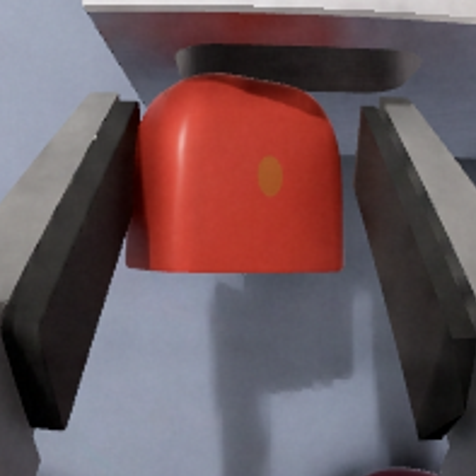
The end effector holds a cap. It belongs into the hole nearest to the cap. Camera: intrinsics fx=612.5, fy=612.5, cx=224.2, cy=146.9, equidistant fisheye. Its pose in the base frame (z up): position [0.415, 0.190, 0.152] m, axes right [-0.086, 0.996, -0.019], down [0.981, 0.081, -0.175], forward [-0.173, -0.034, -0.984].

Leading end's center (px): [239, 84]
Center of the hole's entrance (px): [297, 71]
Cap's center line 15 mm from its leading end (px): [237, 192]
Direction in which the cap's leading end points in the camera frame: [0.02, -0.98, 0.17]
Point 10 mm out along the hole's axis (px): [296, 141]
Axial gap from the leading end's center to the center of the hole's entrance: 2.3 mm
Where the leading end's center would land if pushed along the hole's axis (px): [240, 69]
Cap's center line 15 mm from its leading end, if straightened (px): [236, 192]

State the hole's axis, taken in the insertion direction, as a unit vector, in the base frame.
[-1.00, -0.06, 0.00]

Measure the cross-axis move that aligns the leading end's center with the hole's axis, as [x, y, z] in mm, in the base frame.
[-0.5, 8.0, -0.1]

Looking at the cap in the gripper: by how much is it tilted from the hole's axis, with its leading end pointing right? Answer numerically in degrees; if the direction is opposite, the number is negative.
-0.5

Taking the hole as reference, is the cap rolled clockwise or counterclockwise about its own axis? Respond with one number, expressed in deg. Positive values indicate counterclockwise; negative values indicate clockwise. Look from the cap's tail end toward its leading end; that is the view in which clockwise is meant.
-30.0

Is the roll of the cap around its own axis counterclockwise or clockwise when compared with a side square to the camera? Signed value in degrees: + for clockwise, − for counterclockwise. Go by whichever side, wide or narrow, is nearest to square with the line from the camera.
29.7

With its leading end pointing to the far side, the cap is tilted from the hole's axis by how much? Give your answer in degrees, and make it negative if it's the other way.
-0.2

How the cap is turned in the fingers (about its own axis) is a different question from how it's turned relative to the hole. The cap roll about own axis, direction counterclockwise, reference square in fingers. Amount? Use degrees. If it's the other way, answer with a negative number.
-30.5
